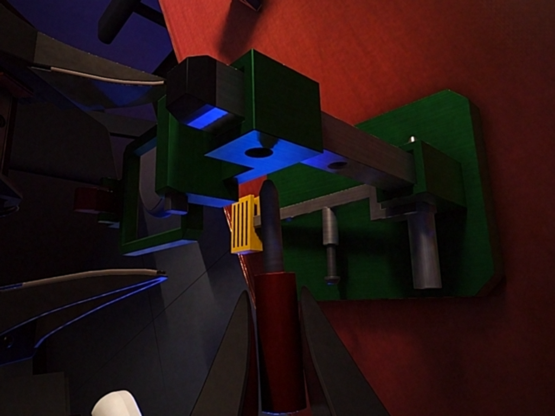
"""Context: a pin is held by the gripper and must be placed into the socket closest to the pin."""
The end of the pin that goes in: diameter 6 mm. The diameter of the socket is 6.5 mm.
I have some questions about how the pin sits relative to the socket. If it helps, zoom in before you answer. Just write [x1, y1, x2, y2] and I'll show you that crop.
[180, 120, 370, 310]
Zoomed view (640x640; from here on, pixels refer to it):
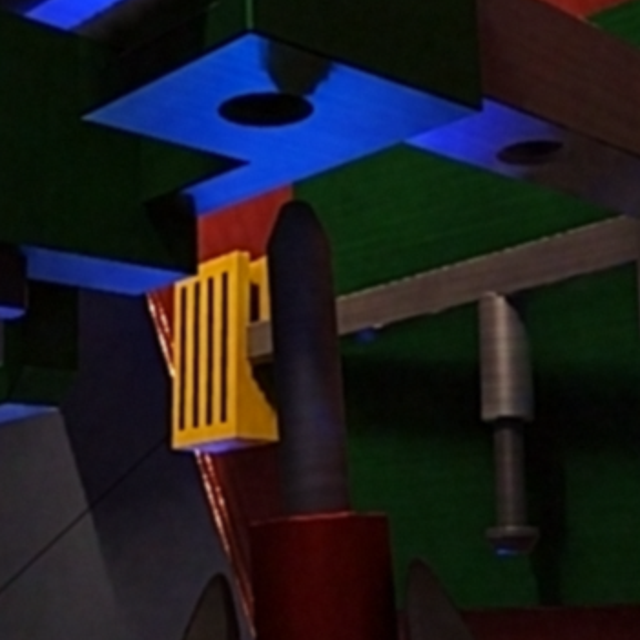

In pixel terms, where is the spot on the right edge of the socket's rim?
(304, 106)

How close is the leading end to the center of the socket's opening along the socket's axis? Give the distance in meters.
0.0071 m

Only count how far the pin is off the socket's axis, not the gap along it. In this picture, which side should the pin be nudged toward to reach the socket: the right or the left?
It should be nudged toward the left.

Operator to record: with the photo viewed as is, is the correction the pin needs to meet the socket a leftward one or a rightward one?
Leftward

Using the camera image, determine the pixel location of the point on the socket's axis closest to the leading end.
(267, 184)

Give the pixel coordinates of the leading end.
(295, 203)

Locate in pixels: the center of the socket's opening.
(265, 107)

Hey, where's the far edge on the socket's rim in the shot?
(266, 121)

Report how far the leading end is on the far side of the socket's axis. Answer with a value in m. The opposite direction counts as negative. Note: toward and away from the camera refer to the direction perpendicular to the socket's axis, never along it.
0.0060

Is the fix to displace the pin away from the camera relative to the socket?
No

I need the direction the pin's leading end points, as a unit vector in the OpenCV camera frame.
[-0.07, -0.97, 0.24]

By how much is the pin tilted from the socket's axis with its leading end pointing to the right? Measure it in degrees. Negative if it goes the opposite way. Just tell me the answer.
-2

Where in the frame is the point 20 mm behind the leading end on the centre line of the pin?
(310, 418)

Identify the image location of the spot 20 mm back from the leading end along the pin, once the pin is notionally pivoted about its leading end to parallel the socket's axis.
(303, 419)

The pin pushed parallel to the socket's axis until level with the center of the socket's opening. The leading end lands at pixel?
(292, 130)

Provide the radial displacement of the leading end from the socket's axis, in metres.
0.0065
